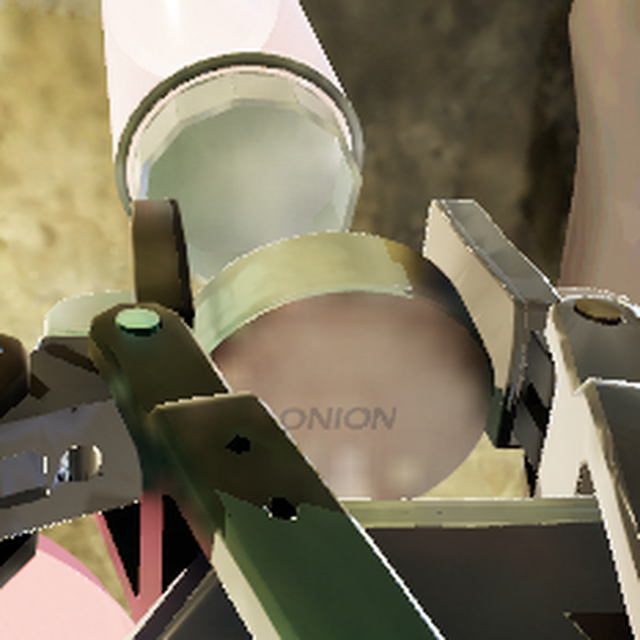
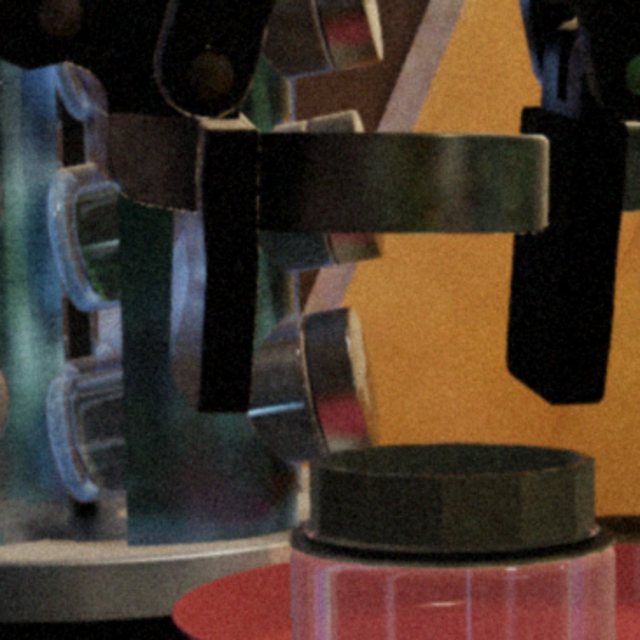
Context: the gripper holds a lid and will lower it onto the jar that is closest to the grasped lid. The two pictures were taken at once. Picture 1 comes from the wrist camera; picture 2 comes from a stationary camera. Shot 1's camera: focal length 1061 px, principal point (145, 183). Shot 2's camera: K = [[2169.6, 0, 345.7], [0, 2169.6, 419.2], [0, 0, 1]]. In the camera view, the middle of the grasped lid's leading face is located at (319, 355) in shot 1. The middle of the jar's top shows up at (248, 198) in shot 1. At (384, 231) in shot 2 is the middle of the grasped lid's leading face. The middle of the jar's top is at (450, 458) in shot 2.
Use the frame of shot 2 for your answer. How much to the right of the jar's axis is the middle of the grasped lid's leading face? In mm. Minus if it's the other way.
-8.4
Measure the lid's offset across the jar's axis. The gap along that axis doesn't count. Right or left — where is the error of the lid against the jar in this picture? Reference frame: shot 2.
Left
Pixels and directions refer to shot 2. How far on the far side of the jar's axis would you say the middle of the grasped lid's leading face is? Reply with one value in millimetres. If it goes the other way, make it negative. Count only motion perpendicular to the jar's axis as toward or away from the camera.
6.2
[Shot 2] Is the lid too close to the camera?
No.
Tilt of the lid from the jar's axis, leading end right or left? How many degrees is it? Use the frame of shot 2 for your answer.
Left, 1 degree
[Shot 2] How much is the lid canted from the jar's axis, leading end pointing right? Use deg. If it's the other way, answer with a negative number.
-1
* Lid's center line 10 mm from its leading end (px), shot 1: (332, 402)
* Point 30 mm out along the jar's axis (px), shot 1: (280, 311)
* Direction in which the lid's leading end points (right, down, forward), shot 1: [-0.05, -0.51, 0.86]
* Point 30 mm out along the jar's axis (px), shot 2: (447, 230)
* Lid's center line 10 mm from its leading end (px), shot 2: (384, 155)
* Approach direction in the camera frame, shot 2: [0.02, 0.99, 0.10]
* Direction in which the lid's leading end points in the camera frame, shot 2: [0.00, 0.99, 0.10]
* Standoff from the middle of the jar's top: 30.0 mm
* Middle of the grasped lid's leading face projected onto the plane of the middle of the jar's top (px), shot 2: (387, 453)
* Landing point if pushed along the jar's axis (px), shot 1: (282, 238)
